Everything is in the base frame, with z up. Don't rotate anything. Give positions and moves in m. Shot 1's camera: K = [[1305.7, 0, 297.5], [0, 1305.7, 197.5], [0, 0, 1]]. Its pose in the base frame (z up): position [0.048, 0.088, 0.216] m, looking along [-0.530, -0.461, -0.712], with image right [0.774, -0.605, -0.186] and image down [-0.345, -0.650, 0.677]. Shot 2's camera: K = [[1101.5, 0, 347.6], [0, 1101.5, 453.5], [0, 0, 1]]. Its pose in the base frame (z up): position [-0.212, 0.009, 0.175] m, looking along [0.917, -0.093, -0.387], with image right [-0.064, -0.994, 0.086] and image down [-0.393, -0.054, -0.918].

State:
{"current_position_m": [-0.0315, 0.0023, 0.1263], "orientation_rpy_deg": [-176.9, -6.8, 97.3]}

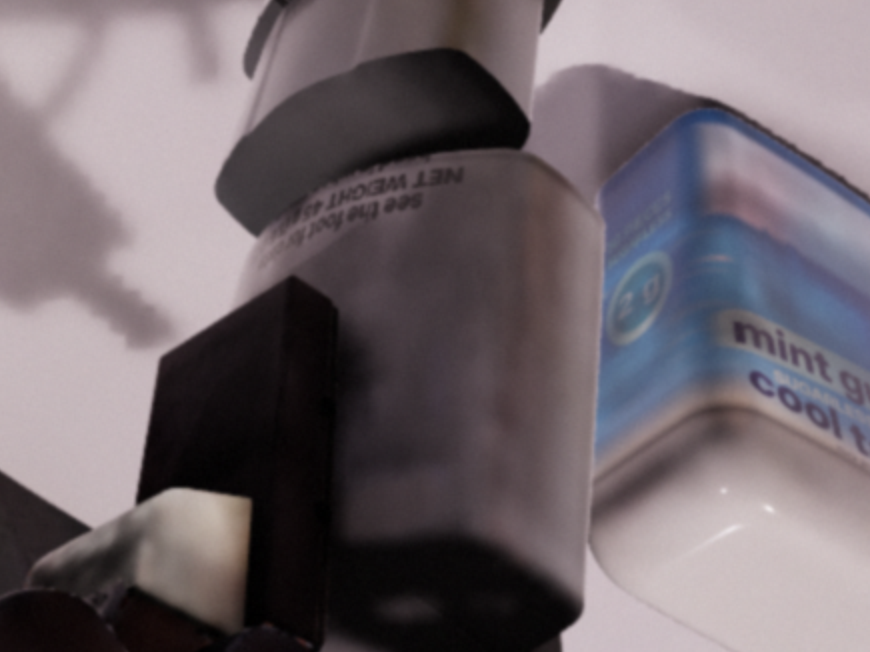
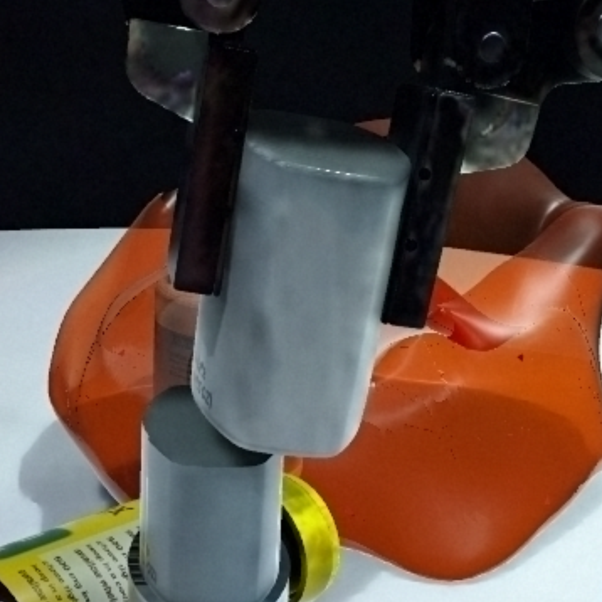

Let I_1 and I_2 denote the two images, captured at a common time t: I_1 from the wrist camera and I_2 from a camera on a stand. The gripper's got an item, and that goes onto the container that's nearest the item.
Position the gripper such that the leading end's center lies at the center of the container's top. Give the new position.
[-0.0318, 0.0131, 0.1209]
